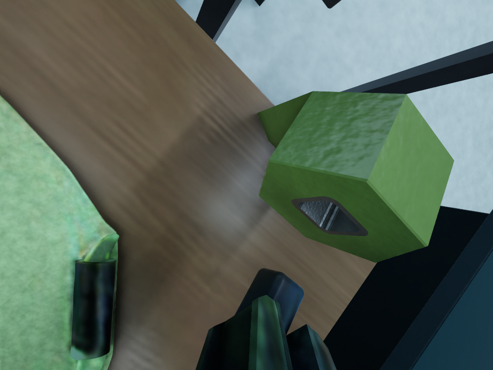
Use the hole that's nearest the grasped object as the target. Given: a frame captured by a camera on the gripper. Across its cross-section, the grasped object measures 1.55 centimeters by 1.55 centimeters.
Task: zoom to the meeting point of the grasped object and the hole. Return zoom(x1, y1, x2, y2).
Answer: zoom(260, 180, 410, 330)
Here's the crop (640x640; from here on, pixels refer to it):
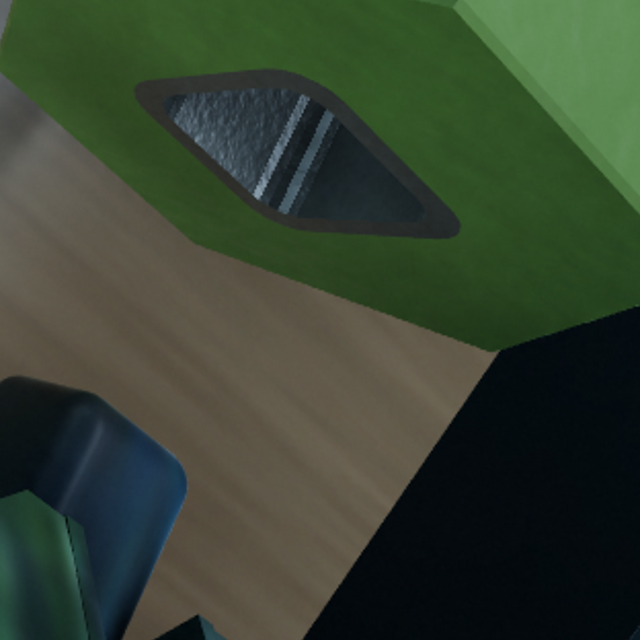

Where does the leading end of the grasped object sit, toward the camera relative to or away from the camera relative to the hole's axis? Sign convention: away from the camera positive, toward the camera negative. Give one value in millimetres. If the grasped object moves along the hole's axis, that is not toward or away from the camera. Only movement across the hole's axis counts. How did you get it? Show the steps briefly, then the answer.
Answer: Leading end at [99, 414], hole at [288, 157]
Gap along the axis ≈ 26.9 mm
Pushed straight in, it lands at [223, 171]
Its miss has a component of 41.5 px away from the camera
Scale that way ≈ 4.24 px/mm
Offset = 41.5 / 4.24 = 9.8 mm
So: 9.8

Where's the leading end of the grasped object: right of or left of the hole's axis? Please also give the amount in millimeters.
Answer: 4.8 mm left

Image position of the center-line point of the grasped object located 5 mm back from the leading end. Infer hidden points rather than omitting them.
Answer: [74, 465]

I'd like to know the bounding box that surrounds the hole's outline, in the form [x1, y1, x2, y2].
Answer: [147, 84, 443, 224]

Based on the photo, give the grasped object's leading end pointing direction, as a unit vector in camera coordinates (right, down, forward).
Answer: [0.50, -0.77, 0.40]

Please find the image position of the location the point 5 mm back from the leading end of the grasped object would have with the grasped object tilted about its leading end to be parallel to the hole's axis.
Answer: [74, 465]
